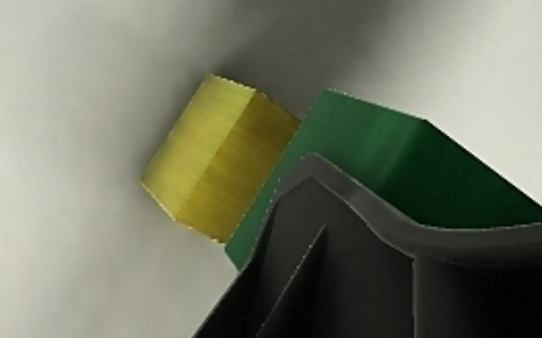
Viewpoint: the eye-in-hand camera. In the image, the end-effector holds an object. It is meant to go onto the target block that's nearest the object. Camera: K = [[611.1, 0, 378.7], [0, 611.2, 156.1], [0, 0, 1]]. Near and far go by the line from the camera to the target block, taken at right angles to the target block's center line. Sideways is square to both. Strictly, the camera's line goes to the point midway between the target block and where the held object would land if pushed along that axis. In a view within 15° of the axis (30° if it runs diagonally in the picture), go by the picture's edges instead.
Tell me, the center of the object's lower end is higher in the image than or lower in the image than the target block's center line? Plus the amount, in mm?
5.9 mm higher
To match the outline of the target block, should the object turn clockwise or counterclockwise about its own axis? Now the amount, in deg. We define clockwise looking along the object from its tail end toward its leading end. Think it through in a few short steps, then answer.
Across its leading end, its midline runs from [297, 286] to [390, 132]
Matched to the target block, that would run from [295, 285] to [391, 133]
So it's rolled about 1° counterclockwise
So: 1 degree clockwise
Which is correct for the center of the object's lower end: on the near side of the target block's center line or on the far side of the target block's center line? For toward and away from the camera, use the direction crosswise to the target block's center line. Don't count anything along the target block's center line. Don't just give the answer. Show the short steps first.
Leading end at [344, 208], target block at [274, 188]
Gap along the axis ≈ 48.9 mm
Pushed straight on, it lands at [273, 167]
Its miss has a component of 11.8 px to the near side
Scale that way ≈ 2.56 px/mm
Offset = 11.8 / 2.56 = 4.6 mm
So: Near side
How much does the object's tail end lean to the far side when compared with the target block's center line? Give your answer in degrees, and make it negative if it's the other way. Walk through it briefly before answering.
Leading end at [344, 208]
10 mm back along its center line: [360, 219]
If it were straight, that would be at [363, 219]
The difference has a component of 2.3 px to the near side
At about 2.99 px/mm, that's 2.3 / 2.99 = 0.8 mm
Its tail end leans asin(0.8 / 10) = 5° that way, so its leading end points to the far side
So: -5
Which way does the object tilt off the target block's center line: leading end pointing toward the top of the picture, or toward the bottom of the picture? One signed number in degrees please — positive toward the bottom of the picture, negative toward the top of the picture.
-3
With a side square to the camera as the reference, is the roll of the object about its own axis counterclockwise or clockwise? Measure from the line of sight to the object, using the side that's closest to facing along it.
Counterclockwise
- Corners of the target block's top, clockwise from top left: [256, 88], [360, 160], [290, 277], [172, 220]
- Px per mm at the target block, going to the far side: 2.5
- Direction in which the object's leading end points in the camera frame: [-0.47, -0.22, 0.85]
